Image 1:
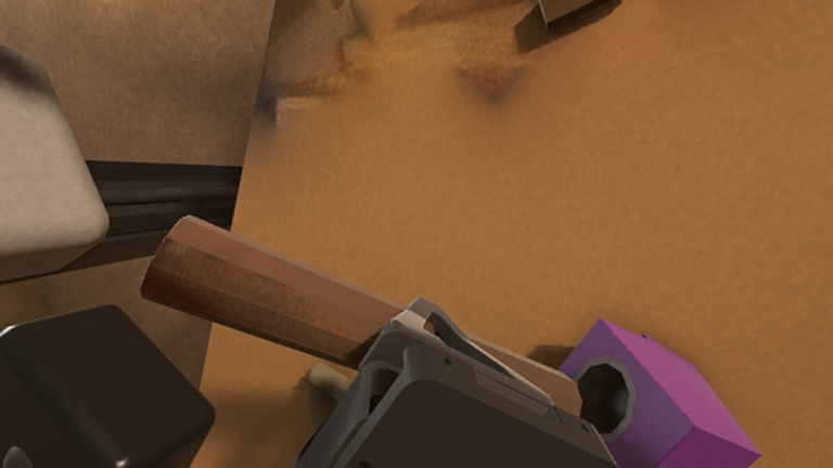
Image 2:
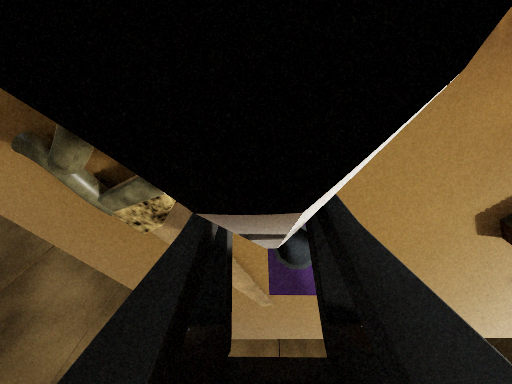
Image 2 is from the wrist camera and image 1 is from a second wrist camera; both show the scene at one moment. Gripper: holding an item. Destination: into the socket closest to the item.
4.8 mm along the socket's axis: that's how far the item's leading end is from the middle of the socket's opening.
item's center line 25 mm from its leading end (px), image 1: [526, 392]
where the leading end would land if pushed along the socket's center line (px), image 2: [271, 232]

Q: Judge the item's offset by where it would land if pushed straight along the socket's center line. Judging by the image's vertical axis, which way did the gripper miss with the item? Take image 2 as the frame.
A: Up
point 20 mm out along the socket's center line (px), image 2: [296, 241]
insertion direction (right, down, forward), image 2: [0.17, 0.45, 0.87]
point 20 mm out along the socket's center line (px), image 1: [570, 385]
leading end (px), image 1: [557, 403]
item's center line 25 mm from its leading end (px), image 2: [270, 227]
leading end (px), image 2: [270, 230]
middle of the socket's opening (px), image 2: [295, 244]
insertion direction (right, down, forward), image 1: [0.88, 0.42, 0.21]
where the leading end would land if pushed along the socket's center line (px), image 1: [563, 406]

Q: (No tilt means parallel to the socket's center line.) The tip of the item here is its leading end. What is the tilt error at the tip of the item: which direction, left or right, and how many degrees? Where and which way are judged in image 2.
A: Left, 4.0°
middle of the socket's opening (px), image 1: [599, 397]
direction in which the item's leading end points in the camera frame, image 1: [0.84, 0.43, 0.34]

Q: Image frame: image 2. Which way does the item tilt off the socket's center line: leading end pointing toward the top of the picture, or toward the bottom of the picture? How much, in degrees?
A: 7.1° up
